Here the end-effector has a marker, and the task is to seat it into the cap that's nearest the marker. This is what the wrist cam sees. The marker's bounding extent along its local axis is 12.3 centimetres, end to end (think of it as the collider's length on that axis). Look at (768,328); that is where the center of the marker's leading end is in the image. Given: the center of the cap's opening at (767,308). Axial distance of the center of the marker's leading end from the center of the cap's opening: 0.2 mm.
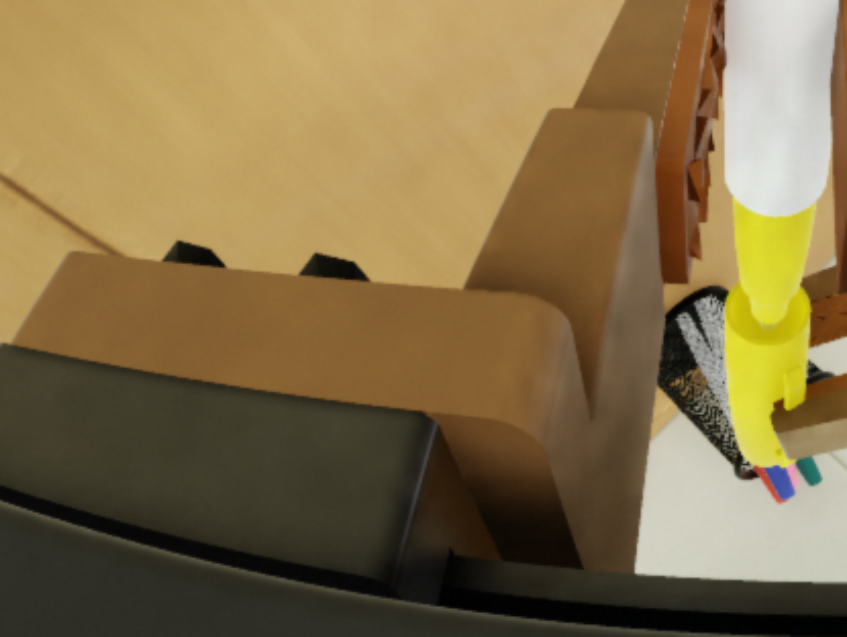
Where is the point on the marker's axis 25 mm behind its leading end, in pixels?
(772,232)
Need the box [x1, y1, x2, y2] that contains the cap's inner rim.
[730, 277, 805, 341]
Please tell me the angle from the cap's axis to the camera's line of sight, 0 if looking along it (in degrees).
32
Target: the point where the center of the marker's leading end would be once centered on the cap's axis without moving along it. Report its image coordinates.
(767,307)
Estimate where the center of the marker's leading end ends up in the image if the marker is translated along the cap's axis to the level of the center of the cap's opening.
(768,329)
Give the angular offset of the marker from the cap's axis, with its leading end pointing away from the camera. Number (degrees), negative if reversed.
1
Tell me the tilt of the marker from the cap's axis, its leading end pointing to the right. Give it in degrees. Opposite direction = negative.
-1
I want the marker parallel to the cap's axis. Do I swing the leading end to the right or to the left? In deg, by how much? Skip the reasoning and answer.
1° right
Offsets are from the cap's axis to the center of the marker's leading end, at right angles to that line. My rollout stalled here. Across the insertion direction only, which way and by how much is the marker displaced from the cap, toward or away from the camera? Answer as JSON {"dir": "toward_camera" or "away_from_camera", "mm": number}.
{"dir": "toward_camera", "mm": 4}
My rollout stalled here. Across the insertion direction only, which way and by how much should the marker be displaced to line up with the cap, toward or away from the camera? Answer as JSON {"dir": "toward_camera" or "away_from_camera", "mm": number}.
{"dir": "away_from_camera", "mm": 4}
